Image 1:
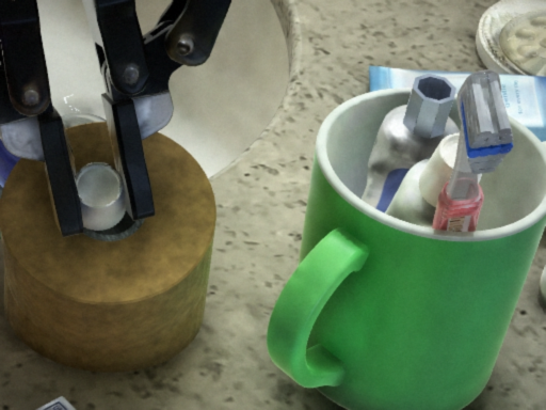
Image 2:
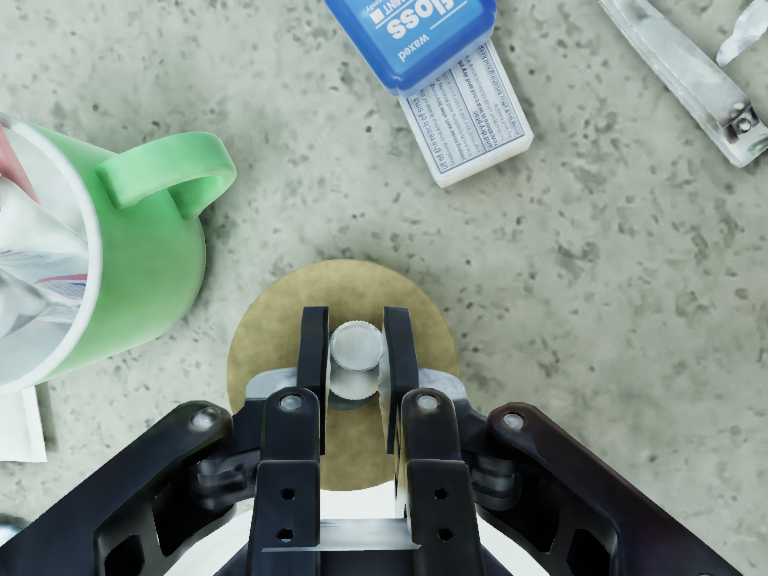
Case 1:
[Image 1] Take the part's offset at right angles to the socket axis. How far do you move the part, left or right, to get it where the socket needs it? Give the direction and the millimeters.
3.3 mm right
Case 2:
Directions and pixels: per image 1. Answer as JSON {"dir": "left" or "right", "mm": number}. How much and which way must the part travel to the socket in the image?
{"dir": "right", "mm": 3.3}
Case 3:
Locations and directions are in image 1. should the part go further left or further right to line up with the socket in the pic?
further right
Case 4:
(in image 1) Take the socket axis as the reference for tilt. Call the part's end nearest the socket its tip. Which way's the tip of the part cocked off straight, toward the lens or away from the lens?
Away
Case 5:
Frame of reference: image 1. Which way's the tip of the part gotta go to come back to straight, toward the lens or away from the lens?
Toward
